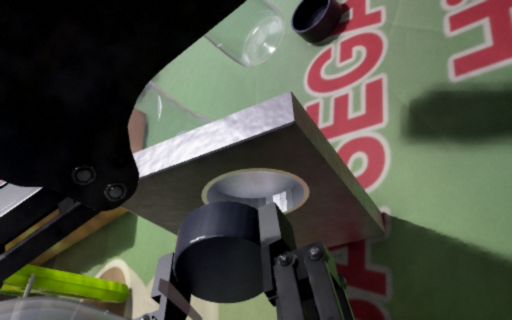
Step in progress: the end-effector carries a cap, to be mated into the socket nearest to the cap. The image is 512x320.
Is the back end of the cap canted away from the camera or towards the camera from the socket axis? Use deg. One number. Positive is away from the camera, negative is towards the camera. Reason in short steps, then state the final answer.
If it were straight, the cap would be seen about 68° from end-on
It's seen about 45° from end-on
Its back end leans 68 - 45 = 23° towards the camera, so its leading end points away from the camera
=> -23

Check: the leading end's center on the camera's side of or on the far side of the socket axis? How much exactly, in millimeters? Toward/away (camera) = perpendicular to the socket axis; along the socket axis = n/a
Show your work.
Leading end at [227, 238], socket at [255, 196]
Gap along the axis ≈ 24.7 mm
Pushed straight in, it lands at [226, 186]
Its miss has a component of 11.0 px towards the camera
Scale that way ≈ 1.05 px/mm
Offset = 11.0 / 1.05 = 10.5 mm
=> camera's side, 10.5 mm

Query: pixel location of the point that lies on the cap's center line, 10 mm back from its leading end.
[226, 256]

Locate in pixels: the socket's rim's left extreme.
[206, 197]

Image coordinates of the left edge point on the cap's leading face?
[178, 238]

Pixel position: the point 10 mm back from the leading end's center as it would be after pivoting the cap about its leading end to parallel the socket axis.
[227, 261]

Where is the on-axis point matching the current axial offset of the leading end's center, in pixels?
[257, 246]
